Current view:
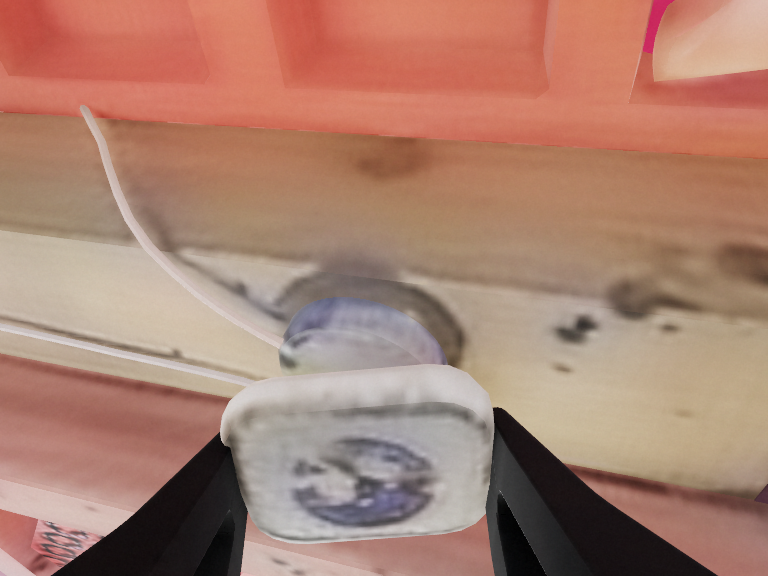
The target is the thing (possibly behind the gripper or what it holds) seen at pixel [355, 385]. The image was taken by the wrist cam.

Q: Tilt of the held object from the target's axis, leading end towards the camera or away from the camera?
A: Away

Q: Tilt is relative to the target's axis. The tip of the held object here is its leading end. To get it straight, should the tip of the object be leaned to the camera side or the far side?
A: Lean it 13° to the camera side.

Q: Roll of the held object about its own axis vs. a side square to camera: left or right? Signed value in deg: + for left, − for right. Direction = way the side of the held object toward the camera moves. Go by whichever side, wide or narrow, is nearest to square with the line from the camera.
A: 7

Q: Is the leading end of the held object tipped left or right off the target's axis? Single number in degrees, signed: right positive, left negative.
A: -13

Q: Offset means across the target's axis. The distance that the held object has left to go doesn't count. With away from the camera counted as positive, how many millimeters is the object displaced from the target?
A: -5 mm

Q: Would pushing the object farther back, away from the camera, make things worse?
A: No

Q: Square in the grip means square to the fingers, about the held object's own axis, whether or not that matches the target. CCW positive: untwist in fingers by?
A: -6°
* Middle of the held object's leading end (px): (363, 435)
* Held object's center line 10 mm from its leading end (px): (363, 481)
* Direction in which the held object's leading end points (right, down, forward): [-0.02, -0.60, 0.80]
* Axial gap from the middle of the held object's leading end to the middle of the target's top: 13 mm
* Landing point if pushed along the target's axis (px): (380, 379)
